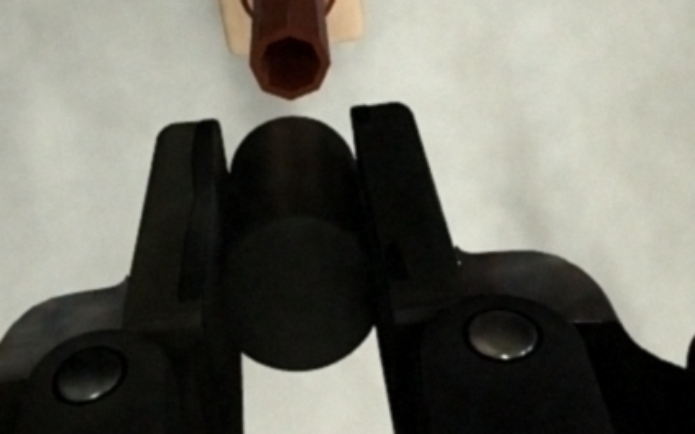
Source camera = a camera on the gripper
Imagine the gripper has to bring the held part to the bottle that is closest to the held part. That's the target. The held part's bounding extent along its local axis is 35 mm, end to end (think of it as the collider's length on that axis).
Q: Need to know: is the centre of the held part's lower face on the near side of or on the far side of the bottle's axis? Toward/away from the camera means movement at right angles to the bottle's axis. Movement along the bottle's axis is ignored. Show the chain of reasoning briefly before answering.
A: Leading end at (293, 177), bottle at (290, 64)
Gap along the axis ≈ 29.1 mm
Pushed straight on, it lands at (290, 78)
Its miss has a component of 13.7 px to the far side
Scale that way ≈ 5.73 px/mm
Offset = 13.7 / 5.73 = 2.4 mm
Answer: far side

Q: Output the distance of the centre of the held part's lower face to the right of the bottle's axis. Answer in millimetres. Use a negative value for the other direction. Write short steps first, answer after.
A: Leading end at (293, 177), bottle at (290, 64)
Gap along the axis ≈ 29.1 mm
Pushed straight on, it lands at (290, 78)
Its miss has a component of 0.2 px right
Scale that way ≈ 6.36 px/mm
Offset = 0.2 / 6.36 = 0.0 mm
Answer: 0.0

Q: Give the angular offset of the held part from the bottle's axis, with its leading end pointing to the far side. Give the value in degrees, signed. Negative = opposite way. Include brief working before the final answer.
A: Leading end at (293, 177)
30 mm back along its center line: (297, 275)
If it were straight, that would be at (297, 331)
The difference has a component of 51.6 px to the near side
At about 7.85 px/mm, that's 51.6 / 7.85 = 6.6 mm
Its rear end leans asin(6.6 / 30) = 13° that way, so its leading end points to the far side
Answer: +13
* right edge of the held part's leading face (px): (357, 174)
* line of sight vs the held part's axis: 19 degrees
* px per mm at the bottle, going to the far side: 5.8
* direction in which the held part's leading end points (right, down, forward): [-0.03, -0.18, 0.98]
